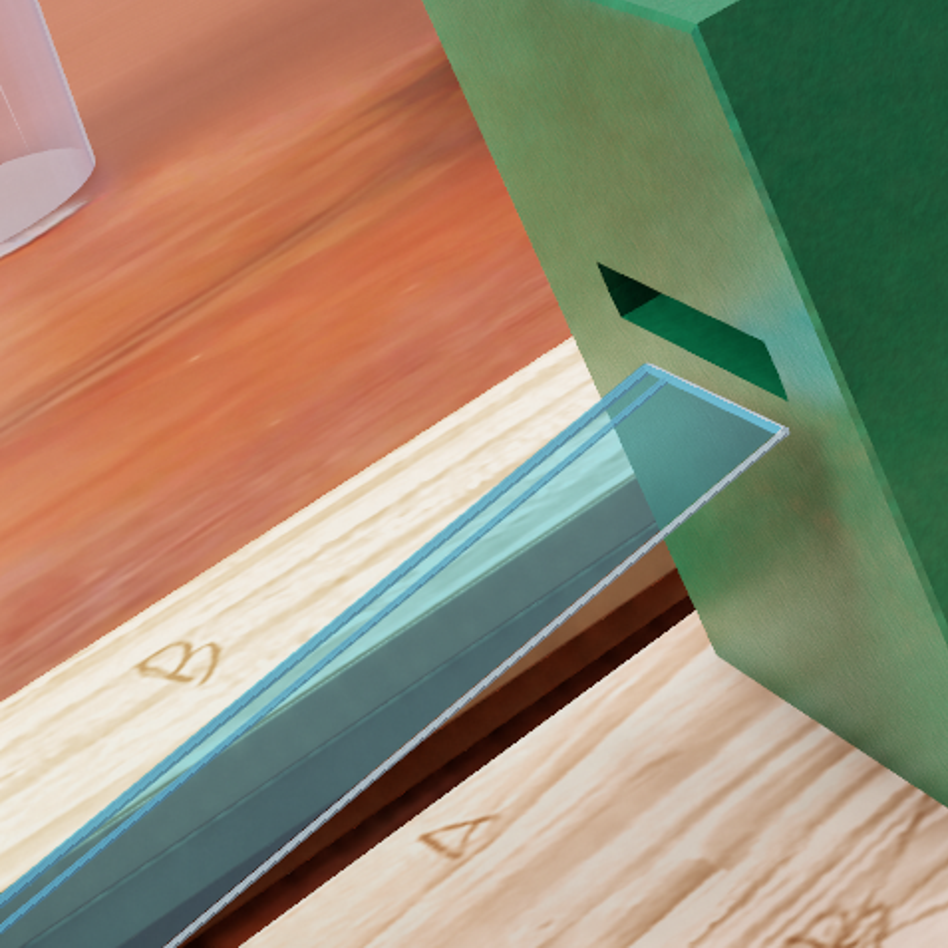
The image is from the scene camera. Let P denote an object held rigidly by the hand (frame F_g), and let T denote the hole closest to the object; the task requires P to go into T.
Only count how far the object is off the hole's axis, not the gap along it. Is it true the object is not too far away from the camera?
Yes
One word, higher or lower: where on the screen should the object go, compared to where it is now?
higher
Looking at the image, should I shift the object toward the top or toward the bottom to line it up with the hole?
Shift it toward the top of the image.
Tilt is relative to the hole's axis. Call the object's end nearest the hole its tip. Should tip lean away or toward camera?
away
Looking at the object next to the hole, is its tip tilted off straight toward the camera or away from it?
Its tip is tilted off toward the camera.
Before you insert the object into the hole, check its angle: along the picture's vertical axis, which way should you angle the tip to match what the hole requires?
Down
